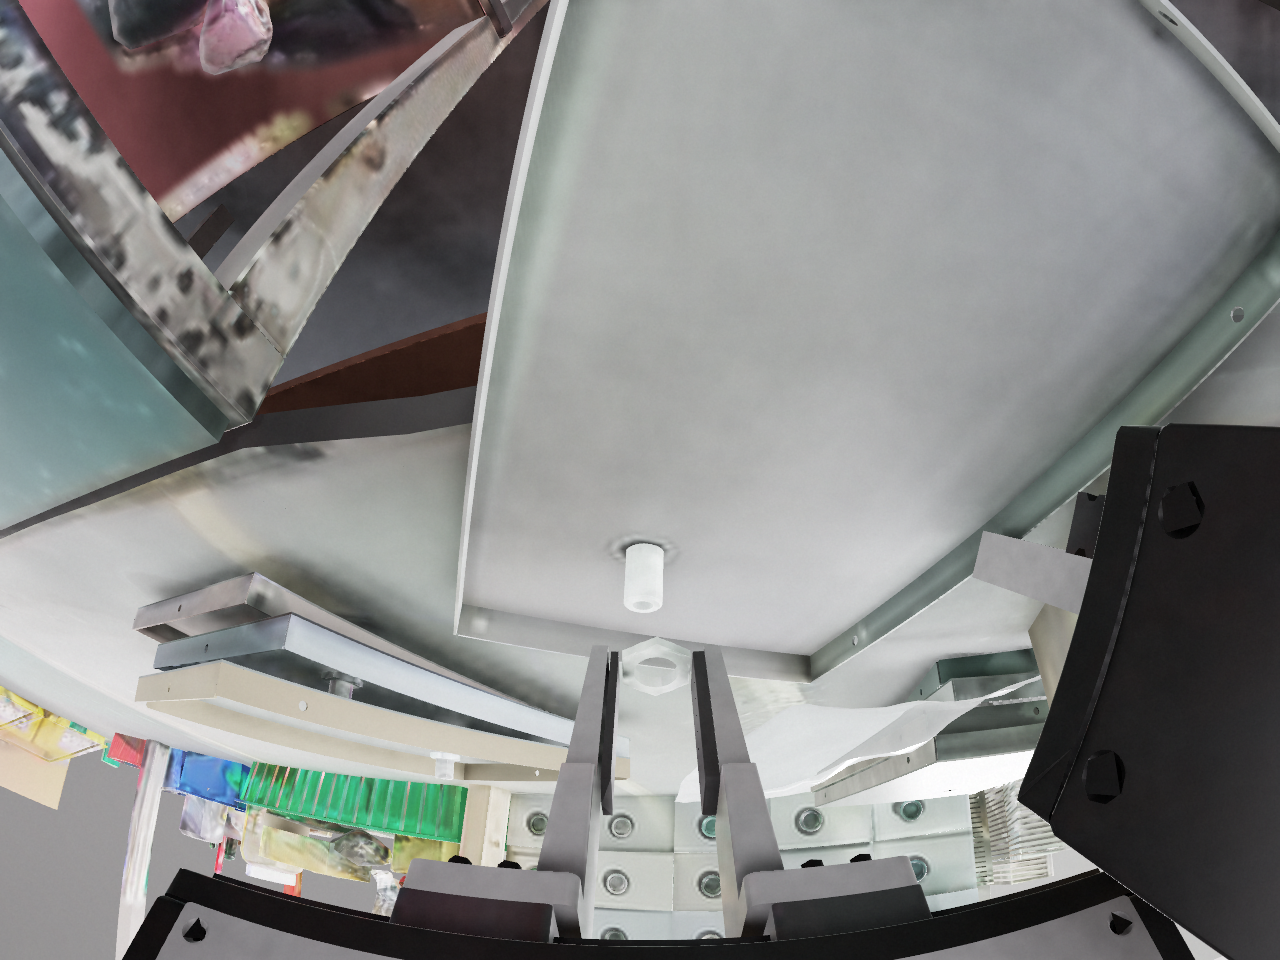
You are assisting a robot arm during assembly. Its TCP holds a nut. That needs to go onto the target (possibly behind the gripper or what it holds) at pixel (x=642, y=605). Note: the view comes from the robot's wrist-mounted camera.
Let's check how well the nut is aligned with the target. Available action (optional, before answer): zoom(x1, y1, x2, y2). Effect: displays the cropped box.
zoom(540, 530, 740, 730)
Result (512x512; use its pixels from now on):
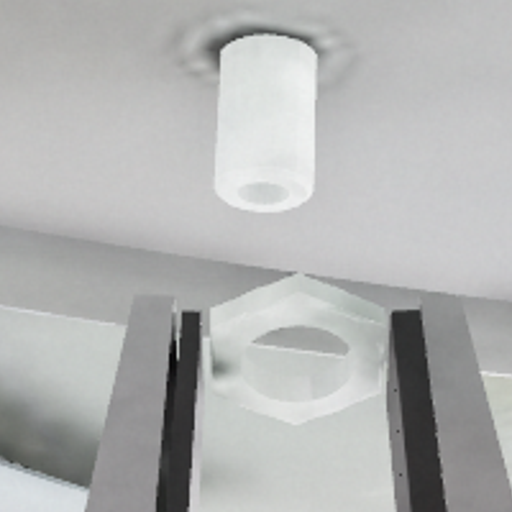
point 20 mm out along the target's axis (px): x=256, y=364
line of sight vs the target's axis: 65.1 degrees
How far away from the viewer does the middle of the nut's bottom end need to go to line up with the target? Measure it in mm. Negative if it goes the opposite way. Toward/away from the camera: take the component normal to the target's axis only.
8
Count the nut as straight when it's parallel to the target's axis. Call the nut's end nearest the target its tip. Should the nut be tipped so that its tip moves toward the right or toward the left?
Its tip should move toward the right.
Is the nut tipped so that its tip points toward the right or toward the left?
Its tip points toward the left.
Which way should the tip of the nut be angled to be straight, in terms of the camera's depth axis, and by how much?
Toward the camera, 23.8°
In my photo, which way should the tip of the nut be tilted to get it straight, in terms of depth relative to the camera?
Toward the camera
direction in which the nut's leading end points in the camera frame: [0.00, -0.50, 0.87]
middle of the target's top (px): x=263, y=193
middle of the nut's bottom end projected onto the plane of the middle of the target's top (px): x=301, y=165
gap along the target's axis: 20 mm
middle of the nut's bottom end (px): x=296, y=339
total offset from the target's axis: 9 mm
